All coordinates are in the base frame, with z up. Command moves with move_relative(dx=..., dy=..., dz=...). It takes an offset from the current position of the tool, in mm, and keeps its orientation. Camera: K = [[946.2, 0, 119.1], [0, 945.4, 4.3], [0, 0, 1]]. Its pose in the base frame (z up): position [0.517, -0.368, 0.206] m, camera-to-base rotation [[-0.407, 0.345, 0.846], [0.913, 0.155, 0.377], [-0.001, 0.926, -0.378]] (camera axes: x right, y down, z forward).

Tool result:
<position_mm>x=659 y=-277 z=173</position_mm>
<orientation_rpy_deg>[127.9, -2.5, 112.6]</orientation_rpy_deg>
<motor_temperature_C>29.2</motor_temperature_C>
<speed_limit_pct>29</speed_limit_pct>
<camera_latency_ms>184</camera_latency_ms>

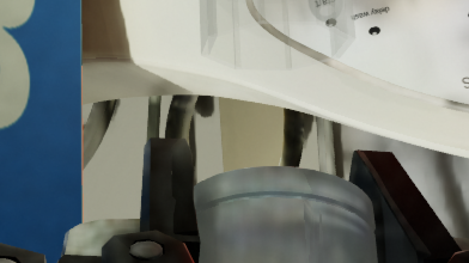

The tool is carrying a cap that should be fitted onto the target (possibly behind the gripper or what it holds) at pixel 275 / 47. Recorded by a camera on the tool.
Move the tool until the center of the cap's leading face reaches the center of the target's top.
move_relative(dx=-3, dy=0, dz=-27)
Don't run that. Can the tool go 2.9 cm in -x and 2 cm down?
move_relative(dx=-29, dy=0, dz=-20)
